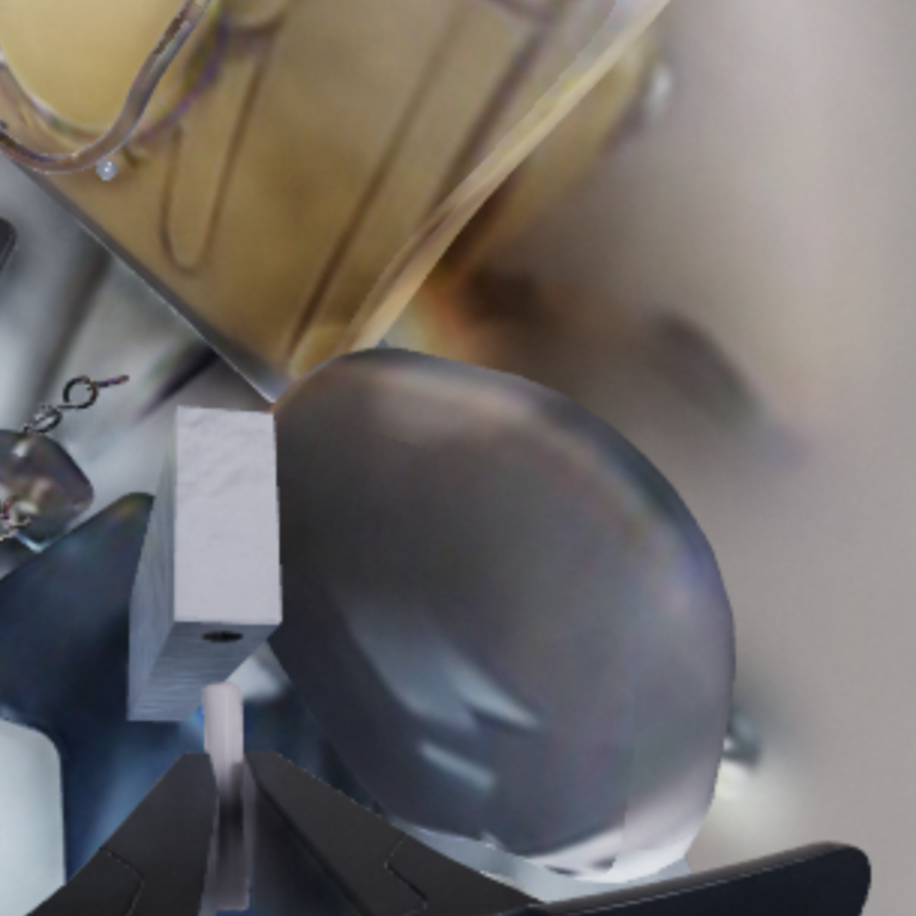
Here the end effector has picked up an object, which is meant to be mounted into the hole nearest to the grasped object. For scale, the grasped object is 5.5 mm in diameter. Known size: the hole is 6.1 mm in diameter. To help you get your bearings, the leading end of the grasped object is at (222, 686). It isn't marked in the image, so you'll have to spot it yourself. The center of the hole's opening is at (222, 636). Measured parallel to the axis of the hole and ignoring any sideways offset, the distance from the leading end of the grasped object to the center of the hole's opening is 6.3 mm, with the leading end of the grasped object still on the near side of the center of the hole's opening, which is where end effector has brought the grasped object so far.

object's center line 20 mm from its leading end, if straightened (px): (221, 822)
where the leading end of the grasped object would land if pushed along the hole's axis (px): (221, 645)
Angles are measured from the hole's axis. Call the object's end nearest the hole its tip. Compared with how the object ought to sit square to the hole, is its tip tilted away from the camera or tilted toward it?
Away from the camera
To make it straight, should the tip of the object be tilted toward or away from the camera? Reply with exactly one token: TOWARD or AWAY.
TOWARD
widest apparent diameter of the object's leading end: 37 px
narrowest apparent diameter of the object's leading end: 10 px
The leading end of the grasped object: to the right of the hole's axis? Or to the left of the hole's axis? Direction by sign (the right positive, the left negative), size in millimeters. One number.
0
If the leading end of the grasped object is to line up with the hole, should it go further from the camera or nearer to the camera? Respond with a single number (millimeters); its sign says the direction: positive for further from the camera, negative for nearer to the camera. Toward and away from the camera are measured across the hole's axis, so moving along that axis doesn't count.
-5
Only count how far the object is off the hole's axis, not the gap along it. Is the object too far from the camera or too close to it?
Too far from the camera, by 5 mm.
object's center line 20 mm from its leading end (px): (226, 821)
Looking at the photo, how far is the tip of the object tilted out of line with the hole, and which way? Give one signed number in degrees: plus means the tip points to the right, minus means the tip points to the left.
-1.7°
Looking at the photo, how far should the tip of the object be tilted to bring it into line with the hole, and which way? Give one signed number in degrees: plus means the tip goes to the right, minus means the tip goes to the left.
1.7°
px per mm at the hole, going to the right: 7.0
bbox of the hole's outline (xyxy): [200, 631, 244, 641]
